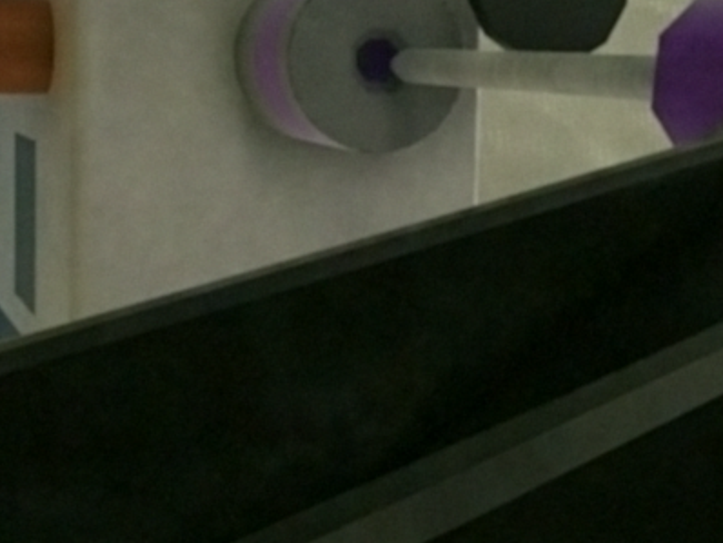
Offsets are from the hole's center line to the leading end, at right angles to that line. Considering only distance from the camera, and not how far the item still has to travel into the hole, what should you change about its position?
Move it closer to the camera
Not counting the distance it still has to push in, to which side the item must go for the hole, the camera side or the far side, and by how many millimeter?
To the camera side, 2.2 mm.
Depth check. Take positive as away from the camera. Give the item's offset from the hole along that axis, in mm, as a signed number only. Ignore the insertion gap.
+2.2
